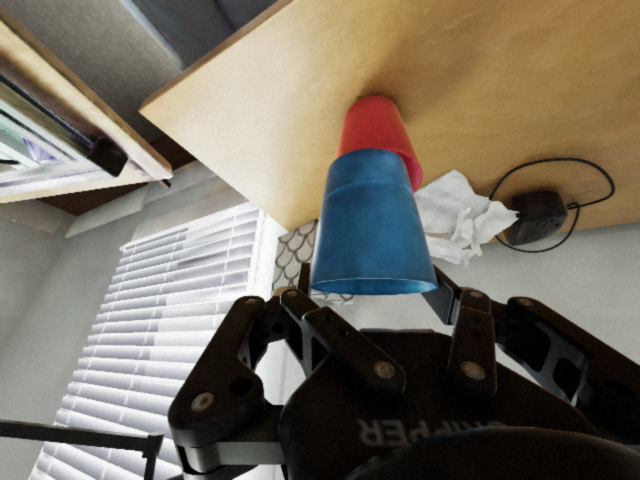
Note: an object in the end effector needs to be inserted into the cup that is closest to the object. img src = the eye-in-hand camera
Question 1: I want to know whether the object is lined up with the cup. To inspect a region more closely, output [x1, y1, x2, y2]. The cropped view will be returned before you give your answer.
[170, 10, 530, 370]
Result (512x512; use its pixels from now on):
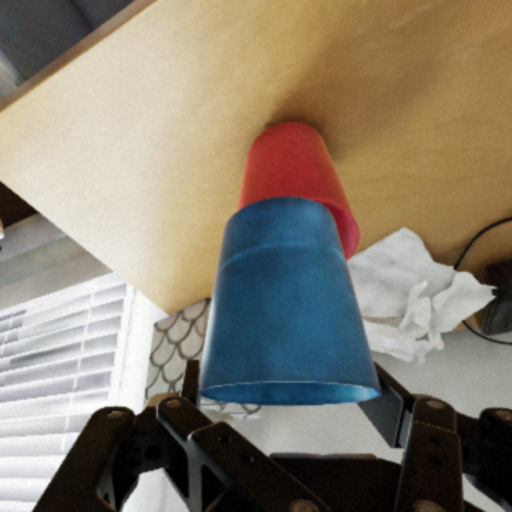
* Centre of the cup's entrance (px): [293, 249]
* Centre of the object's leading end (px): [277, 233]
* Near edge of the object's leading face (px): [273, 196]
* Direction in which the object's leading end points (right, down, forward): [0.03, -0.95, 0.33]
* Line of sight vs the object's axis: 55.6 deg
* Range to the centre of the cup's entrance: 21.9 cm
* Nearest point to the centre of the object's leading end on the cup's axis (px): [294, 270]
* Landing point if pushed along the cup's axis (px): [276, 210]
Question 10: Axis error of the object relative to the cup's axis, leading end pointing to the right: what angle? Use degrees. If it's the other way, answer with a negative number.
+1.3
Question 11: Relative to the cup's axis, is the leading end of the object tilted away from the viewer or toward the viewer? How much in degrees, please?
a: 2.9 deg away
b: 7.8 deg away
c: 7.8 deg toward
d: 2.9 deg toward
c
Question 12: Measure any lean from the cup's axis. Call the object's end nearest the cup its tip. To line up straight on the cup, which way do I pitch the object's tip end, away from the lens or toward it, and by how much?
Away from the lens, 7.8°
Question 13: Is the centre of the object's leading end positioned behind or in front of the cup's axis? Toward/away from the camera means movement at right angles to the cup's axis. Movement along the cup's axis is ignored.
In front
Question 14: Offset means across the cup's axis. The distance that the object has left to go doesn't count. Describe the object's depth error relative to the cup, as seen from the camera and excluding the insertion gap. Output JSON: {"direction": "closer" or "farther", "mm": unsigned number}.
{"direction": "closer", "mm": 34}
